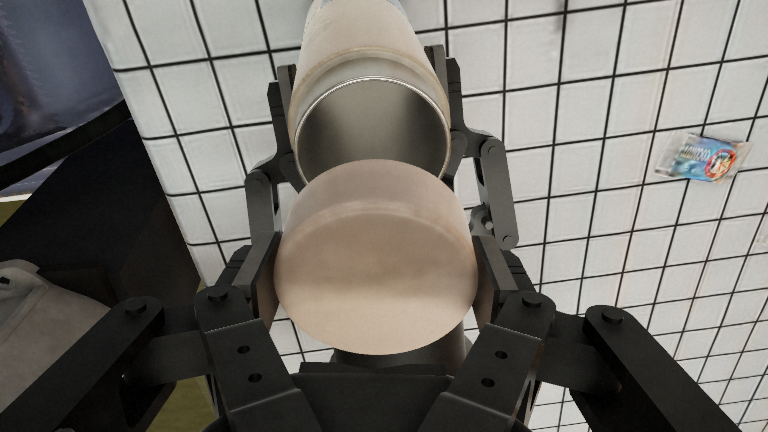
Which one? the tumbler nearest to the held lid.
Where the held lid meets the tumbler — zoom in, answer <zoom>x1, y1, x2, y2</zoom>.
<zoom>270, 0, 690, 420</zoom>
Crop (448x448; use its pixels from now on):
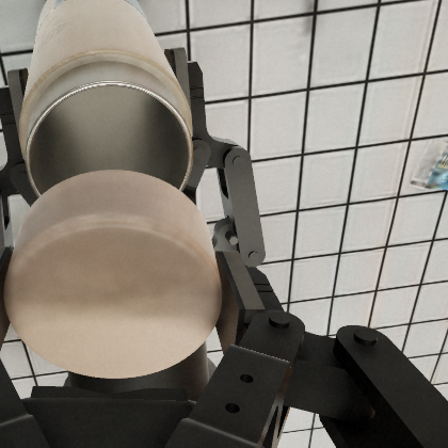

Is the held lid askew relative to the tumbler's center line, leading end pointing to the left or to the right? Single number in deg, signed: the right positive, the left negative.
5

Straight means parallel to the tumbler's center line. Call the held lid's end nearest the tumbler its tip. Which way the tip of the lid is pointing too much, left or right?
It points too much to the right.

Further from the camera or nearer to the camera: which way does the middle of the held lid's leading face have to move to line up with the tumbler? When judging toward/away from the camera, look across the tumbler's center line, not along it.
nearer

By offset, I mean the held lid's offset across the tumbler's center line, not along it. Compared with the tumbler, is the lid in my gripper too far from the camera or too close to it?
It's too far from the camera.

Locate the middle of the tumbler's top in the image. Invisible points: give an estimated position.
[110, 163]

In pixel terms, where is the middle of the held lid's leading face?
[114, 254]

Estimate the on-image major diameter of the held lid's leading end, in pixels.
194 px

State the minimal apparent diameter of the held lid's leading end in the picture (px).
154 px

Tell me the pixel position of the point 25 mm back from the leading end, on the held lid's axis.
[112, 306]

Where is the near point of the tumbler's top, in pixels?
[100, 80]

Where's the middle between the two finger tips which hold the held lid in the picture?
[114, 276]

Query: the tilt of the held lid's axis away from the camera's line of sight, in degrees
37°

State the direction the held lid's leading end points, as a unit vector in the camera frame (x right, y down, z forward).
[0.01, -0.57, 0.82]

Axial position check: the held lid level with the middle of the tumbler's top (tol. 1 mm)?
no

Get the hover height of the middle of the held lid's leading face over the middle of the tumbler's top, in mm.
19 mm

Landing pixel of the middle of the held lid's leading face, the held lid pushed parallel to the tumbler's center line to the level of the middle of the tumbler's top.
[110, 222]

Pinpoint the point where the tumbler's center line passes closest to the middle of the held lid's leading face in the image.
[114, 192]
